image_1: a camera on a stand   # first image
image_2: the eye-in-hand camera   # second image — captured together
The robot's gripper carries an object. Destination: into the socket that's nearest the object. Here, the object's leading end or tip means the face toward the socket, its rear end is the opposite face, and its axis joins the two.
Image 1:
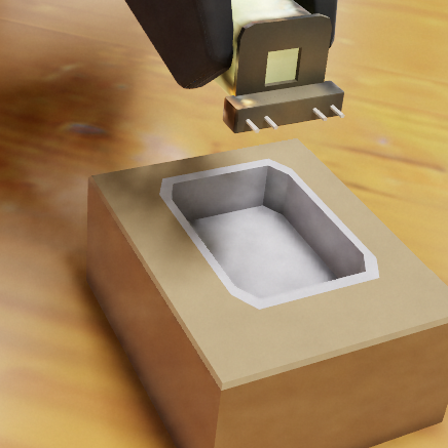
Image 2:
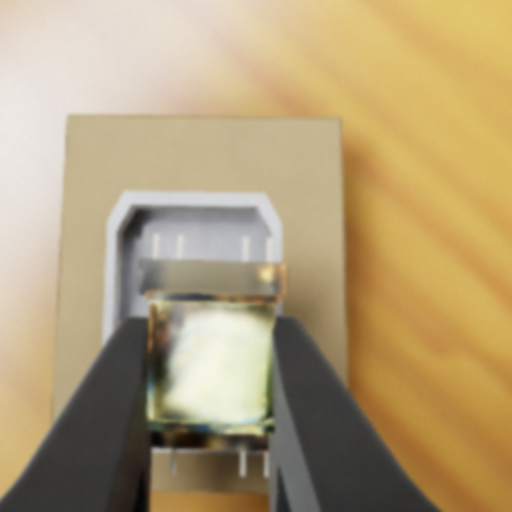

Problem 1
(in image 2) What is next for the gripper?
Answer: Shift the object 3 mm left and 3 mm up in the image. Then slide it straight in.

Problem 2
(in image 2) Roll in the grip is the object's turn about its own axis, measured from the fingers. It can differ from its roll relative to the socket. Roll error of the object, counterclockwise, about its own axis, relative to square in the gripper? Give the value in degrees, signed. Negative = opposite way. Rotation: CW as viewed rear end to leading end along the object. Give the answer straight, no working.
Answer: -2
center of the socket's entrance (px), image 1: [264, 225]
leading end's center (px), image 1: [256, 93]
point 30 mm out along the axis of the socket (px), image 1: [288, 53]
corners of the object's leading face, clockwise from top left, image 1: [169, 63], [267, 50], [352, 125], [243, 144]
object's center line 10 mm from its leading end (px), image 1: [262, 30]
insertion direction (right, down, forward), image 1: [-0.08, 0.85, 0.52]
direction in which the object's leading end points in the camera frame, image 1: [-0.07, 0.86, 0.51]
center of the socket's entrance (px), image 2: [192, 317]
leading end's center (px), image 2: [210, 350]
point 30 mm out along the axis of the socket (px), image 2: [185, 326]
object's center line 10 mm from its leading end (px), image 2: [210, 358]
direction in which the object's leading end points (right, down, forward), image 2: [0.01, 0.25, 0.97]
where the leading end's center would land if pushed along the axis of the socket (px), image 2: [211, 339]
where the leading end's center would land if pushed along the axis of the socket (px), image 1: [240, 218]

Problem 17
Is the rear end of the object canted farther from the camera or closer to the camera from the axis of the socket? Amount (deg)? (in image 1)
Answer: 1° farther
